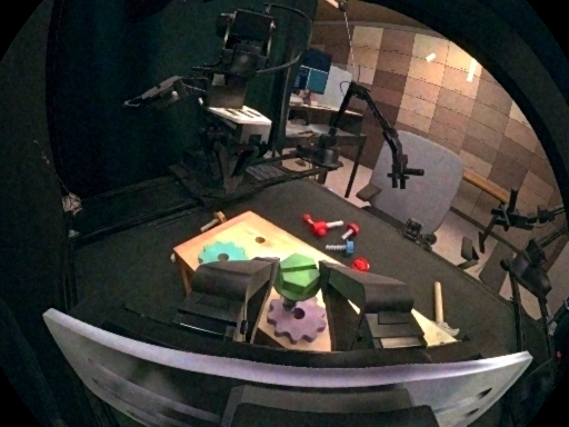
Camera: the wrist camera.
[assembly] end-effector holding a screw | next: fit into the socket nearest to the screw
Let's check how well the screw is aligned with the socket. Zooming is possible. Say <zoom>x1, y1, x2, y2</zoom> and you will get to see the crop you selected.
<zoom>240, 240, 360, 360</zoom>
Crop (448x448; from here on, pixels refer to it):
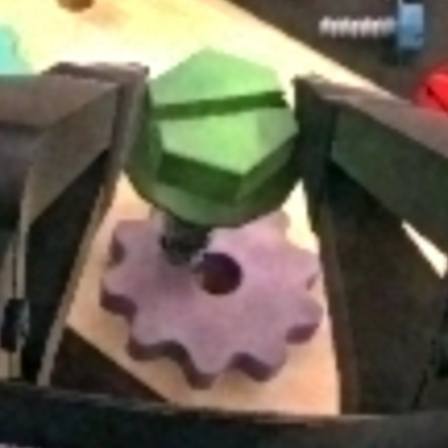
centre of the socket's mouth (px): [217, 273]
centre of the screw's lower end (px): [180, 246]
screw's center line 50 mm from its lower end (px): [213, 131]
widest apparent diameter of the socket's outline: 52 px
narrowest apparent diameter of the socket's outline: 42 px
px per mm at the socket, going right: 4.3
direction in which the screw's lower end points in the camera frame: [-0.10, 0.75, 0.66]
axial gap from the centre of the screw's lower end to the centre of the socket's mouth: 3.6 mm
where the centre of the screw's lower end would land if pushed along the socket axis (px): [178, 254]
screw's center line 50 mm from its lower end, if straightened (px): [226, 98]
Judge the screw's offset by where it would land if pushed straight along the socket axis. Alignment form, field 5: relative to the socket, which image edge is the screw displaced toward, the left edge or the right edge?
Left edge
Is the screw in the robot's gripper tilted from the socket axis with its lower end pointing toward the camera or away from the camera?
away
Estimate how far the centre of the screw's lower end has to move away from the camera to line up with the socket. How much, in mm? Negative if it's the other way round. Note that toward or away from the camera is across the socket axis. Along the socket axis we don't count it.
-1.4
